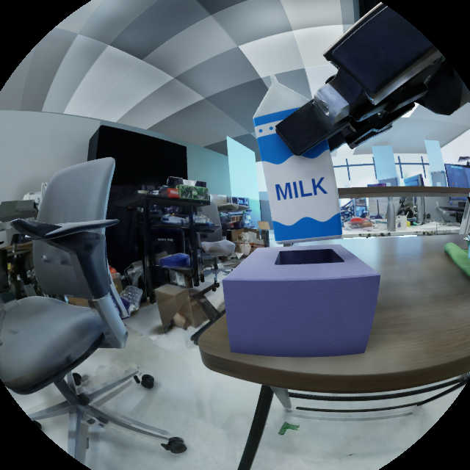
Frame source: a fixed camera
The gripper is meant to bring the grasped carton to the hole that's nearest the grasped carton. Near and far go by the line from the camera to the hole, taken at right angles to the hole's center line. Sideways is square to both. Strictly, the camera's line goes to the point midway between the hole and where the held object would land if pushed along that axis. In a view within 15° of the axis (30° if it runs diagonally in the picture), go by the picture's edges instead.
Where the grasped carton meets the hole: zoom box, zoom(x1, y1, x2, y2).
zoom(160, 60, 420, 320)
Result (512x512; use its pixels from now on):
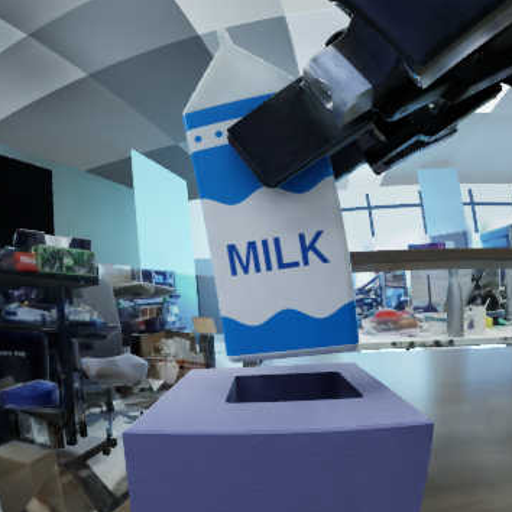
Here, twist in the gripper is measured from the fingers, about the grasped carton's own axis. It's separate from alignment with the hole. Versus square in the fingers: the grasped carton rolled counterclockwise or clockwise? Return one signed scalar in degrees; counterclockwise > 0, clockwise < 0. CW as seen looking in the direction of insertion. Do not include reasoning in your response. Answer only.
3
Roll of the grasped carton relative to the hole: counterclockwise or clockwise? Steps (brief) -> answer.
Across its lower end, its midline runs from (240, 354) to (351, 343)
Matched to the hole, that would run from (240, 355) to (350, 341)
So it's rolled about 8° clockwise
=> clockwise
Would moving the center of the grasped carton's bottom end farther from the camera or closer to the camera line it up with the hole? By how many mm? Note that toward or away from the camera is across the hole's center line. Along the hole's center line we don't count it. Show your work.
Lower end at (295, 348), hole at (290, 385)
Gap along the axis ≈ 12.2 mm
Pushed straight in, it lands at (296, 385)
Its miss has a component of 0.2 px closer to the camera
Scale that way ≈ 0.66 px/mm
Offset = 0.2 / 0.66 = 0.3 mm
=> farther, 0.3 mm
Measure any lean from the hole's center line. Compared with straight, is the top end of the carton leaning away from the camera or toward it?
Toward
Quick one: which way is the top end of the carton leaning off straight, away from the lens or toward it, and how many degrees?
Toward the lens, 3°
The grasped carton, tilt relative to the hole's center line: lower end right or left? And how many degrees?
right, 4°
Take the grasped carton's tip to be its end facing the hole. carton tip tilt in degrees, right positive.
4
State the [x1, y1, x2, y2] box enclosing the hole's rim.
[224, 371, 365, 403]
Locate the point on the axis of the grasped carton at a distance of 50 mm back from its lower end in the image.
(272, 197)
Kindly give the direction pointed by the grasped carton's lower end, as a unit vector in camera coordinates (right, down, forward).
[0.17, 0.98, 0.12]
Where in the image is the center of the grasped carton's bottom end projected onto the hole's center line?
(289, 349)
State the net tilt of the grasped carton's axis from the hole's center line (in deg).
5°
